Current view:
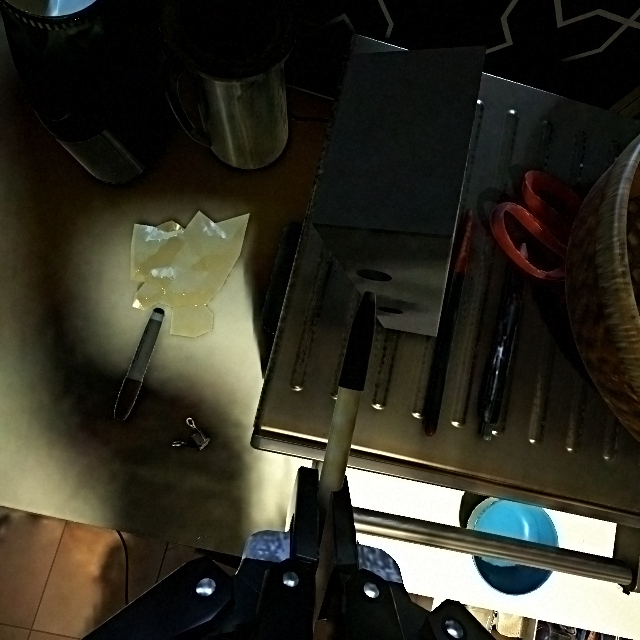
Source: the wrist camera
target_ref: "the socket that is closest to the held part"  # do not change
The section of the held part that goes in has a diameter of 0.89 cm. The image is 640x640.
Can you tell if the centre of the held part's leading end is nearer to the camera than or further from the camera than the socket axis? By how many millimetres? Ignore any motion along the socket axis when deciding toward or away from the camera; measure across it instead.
1.7 mm nearer
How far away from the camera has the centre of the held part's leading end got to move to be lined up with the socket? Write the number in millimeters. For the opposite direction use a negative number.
1.7
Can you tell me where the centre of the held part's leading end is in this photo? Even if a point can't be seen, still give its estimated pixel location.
(370, 292)
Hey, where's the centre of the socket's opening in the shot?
(373, 275)
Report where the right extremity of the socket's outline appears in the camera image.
(391, 278)
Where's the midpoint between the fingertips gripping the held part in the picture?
(318, 491)
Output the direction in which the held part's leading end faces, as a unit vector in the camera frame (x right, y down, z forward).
[0.21, -0.97, 0.10]
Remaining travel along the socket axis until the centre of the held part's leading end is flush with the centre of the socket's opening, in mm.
6.7 mm
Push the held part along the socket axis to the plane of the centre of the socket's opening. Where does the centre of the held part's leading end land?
(374, 274)
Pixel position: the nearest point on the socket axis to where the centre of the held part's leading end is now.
(369, 293)
